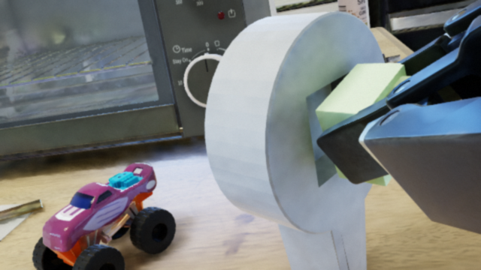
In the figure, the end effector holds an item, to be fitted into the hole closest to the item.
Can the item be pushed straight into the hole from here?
No. Roll the item 14° clockwise, as seen from its rear end. Shift the item 2.4 mm down in the image and 2.0 mm away from the camera. Then push it straight in.
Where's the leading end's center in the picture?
(348, 120)
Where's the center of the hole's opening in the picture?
(339, 125)
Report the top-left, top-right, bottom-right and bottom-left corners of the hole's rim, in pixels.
(305, 97), (358, 66), (366, 148), (318, 187)
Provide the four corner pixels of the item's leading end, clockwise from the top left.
(357, 63), (376, 128), (339, 178), (314, 110)
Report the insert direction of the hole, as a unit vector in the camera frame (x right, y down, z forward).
[-0.72, -0.12, 0.69]
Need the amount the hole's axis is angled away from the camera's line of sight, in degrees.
59
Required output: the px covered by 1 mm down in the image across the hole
2.5
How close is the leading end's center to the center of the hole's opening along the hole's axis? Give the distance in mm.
4.8 mm
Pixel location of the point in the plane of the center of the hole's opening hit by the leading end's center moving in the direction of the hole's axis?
(337, 119)
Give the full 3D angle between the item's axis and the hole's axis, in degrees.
2
